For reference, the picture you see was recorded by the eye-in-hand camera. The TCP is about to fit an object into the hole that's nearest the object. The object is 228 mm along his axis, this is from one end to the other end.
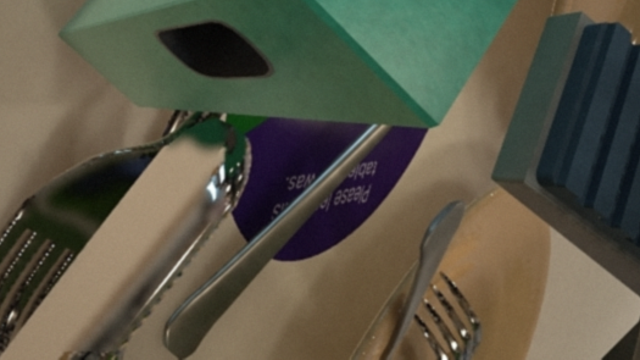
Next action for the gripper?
Swing the object's back end 2 degrees right and 9 degrees to the near side, pivoting on its leading end. Move the object 7.8 mm left. Then guide it straight in.
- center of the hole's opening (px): (210, 52)
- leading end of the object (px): (233, 129)
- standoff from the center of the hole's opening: 5.9 mm
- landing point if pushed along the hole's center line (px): (261, 90)
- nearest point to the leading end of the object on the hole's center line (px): (181, 89)
